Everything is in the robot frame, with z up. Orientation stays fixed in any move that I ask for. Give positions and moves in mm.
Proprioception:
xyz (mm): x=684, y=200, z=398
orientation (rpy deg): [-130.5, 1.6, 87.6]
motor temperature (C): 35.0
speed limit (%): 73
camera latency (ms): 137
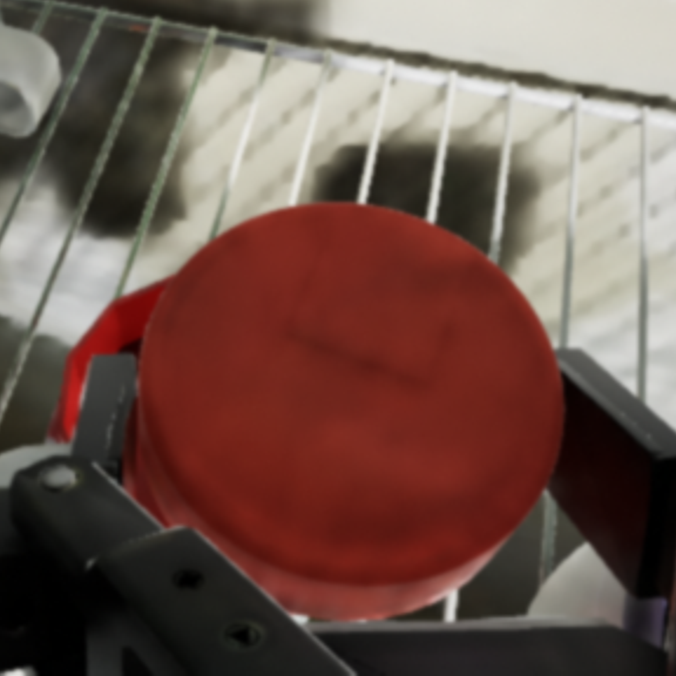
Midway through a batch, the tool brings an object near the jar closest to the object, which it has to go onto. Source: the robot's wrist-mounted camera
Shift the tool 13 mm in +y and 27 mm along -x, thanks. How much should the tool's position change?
x=-27, y=13, z=0
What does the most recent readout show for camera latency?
137 ms
